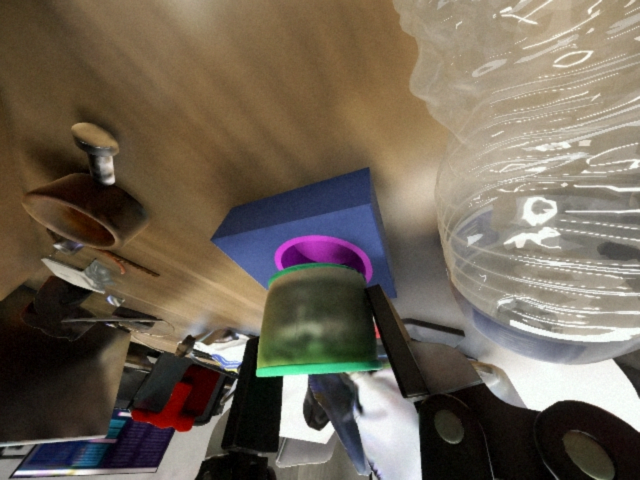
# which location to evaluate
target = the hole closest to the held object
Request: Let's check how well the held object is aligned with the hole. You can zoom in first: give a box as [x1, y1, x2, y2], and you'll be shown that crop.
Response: [180, 140, 420, 380]
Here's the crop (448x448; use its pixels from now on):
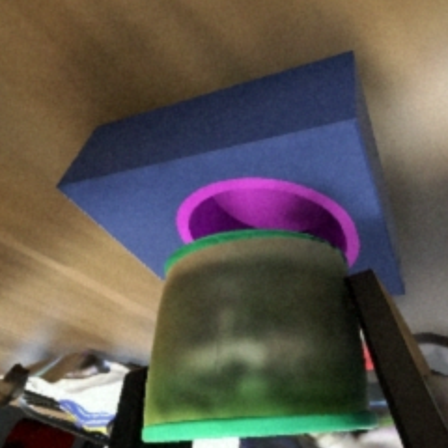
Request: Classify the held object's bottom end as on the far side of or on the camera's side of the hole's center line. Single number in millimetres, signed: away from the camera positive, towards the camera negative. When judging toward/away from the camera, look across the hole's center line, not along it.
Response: -9.1
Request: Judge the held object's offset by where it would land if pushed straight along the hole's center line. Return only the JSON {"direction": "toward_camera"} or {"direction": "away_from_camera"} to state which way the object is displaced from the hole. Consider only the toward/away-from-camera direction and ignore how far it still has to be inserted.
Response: {"direction": "toward_camera"}
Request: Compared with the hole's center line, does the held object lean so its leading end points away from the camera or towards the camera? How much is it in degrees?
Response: 5 degrees towards
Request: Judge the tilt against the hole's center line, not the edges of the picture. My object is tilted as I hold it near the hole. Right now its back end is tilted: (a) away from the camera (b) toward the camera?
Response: a
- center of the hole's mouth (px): (267,242)
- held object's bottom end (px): (257,273)
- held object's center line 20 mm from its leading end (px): (260,353)
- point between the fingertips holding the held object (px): (260,330)
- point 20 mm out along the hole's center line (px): (258,302)
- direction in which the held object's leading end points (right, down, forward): [-0.04, -0.81, 0.59]
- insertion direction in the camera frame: [0.14, -0.74, 0.66]
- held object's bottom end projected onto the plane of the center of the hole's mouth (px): (265,225)
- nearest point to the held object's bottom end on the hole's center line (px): (260,289)
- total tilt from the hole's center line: 12 degrees
